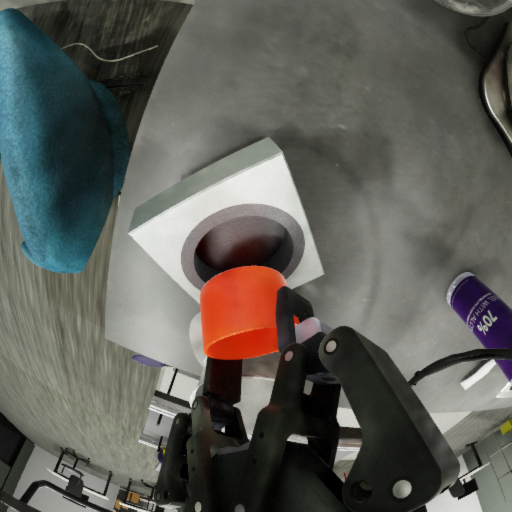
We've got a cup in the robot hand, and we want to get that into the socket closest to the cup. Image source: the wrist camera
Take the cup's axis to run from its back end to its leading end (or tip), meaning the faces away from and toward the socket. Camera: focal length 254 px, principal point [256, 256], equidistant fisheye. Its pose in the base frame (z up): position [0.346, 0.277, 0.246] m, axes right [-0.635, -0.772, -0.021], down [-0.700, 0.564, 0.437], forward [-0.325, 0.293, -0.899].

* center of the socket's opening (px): [244, 258]
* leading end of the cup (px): [242, 288]
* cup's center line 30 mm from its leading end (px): [252, 336]
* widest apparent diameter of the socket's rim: 102 px
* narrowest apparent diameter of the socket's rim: 73 px
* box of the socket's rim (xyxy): [193, 215, 293, 291]
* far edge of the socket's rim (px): [252, 289]
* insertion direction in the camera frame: [-0.22, -0.67, 0.71]
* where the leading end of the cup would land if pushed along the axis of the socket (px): [240, 281]
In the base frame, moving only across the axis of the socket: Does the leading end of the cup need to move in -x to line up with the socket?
no
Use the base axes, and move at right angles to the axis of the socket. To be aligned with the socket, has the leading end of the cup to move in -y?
yes
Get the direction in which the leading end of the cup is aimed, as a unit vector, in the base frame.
[0.50, -0.12, -0.86]
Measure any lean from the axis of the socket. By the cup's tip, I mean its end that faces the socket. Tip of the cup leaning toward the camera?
Yes
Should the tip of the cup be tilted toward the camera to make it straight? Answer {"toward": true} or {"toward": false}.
{"toward": false}
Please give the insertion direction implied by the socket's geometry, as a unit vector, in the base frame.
[0.37, 0.00, -0.93]
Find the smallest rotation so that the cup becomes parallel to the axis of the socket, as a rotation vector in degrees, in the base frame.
[6, 8, 3]
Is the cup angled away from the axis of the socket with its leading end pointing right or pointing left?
right
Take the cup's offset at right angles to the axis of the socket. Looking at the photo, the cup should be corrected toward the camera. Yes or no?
Yes
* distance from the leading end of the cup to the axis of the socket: 18.9 mm
